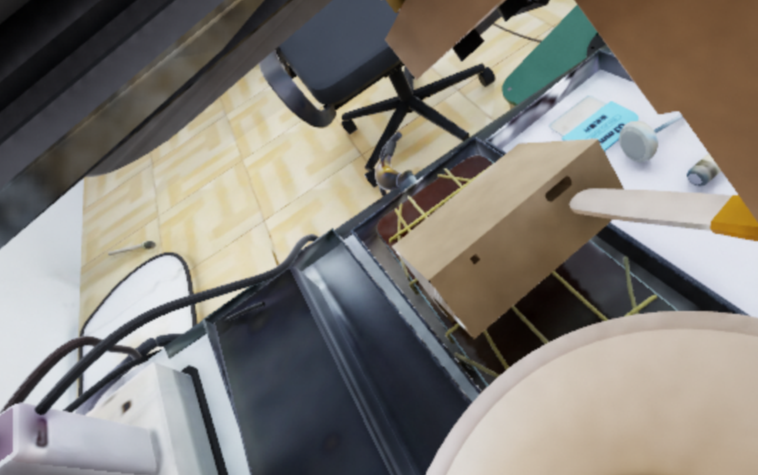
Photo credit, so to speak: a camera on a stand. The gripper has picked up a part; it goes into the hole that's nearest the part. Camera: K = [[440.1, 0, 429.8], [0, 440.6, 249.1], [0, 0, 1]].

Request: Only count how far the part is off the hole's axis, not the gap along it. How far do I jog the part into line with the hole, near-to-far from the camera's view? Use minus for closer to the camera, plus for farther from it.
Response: -2 mm
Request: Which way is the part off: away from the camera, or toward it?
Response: away
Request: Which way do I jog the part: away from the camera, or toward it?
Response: toward
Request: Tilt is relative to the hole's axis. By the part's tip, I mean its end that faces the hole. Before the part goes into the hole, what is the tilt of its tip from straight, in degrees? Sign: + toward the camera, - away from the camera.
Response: -1.7°
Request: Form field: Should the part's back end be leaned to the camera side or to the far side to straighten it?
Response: The back end should be leaned 1.7° to the far side.
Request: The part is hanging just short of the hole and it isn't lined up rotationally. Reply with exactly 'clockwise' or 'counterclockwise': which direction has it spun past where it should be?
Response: counterclockwise
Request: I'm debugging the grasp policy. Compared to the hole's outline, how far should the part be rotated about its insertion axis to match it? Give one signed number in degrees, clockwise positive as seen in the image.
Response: 9.4°
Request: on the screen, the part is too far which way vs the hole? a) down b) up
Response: a
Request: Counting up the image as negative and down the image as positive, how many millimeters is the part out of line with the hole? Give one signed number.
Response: +3 mm
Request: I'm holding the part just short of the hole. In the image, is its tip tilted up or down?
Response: Down
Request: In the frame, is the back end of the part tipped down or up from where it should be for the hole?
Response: up
